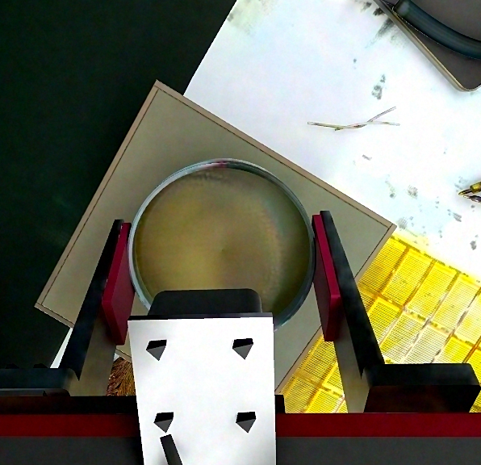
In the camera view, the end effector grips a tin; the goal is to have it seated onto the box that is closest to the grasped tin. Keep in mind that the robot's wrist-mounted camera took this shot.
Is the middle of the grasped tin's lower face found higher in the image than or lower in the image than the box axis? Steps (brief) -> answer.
Leading end at (223, 240), box at (207, 268)
Gap along the axis ≈ 32.8 mm
Pushed straight on, it lands at (225, 226)
Its miss has a component of 41.7 px toward the top of the picture
Scale that way ≈ 1.94 px/mm
Offset = 41.7 / 1.94 = 21.5 mm
Answer: higher
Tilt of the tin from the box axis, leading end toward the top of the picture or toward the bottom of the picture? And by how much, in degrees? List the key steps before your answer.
Leading end at (223, 240)
20 mm back along its center line: (221, 252)
If it were straight, that would be at (221, 251)
The difference has a component of 1.1 px toward the bottom of the picture
At about 2.52 px/mm, that's 1.1 / 2.52 = 0.4 mm
Its rear end leans asin(0.4 / 20) = 1° that way, so its leading end points toward the top of the picture
Answer: 1° up
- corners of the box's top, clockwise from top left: (155, 78), (399, 226), (251, 434), (32, 306)
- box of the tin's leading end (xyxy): [143, 158, 306, 317]
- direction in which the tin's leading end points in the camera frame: [0.08, -0.21, 0.97]
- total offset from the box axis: 23.2 mm
